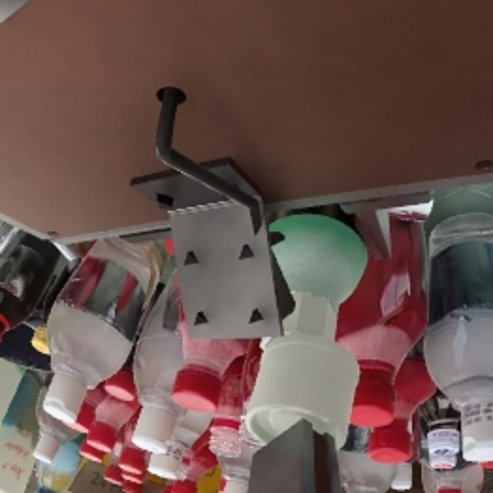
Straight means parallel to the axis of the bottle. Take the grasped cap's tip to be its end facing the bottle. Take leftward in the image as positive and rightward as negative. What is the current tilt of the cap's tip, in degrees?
-4°

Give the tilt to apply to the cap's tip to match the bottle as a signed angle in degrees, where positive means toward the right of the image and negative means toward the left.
-4°

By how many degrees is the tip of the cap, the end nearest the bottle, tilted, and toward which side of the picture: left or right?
4° to the right

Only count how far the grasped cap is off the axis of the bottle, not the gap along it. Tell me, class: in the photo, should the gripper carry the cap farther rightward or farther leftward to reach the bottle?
It should carry it farther leftward.

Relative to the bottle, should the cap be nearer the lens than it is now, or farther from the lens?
Farther

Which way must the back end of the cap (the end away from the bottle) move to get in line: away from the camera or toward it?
Away from the camera

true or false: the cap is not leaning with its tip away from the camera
false

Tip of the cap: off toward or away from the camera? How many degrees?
Away, 8°
